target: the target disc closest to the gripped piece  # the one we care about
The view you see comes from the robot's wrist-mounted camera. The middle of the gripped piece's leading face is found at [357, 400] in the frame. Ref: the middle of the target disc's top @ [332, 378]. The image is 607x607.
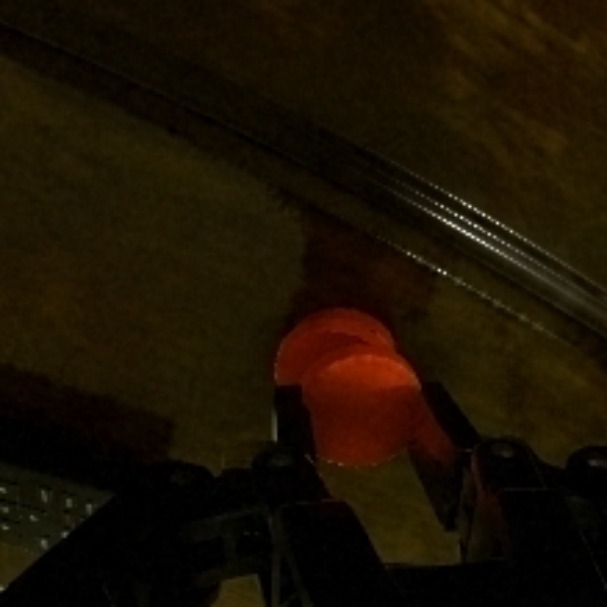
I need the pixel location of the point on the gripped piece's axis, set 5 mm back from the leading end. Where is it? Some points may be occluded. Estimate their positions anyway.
[360, 410]
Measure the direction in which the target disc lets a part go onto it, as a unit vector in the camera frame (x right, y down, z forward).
[0.13, -0.60, 0.79]
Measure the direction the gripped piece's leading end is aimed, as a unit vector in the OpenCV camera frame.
[-0.05, -0.43, 0.90]
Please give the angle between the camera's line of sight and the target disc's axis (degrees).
40
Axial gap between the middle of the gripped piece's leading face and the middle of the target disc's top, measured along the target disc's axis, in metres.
0.0141 m
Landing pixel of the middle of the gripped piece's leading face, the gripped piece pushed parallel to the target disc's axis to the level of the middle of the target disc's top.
[360, 365]
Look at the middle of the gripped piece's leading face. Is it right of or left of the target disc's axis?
Right
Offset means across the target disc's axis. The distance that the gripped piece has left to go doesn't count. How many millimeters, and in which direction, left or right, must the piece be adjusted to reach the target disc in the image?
7.1 mm, left
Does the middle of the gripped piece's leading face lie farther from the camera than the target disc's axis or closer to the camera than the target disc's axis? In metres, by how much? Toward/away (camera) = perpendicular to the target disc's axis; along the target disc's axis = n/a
0.0057 m closer
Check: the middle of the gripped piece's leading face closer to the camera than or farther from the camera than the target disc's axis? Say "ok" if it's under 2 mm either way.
Closer
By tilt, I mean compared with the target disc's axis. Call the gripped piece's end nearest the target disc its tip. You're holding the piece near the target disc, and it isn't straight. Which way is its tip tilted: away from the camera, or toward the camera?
away
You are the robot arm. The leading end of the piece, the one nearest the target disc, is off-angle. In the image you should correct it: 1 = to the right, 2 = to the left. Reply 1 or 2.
1
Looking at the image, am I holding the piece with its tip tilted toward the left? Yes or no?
Yes
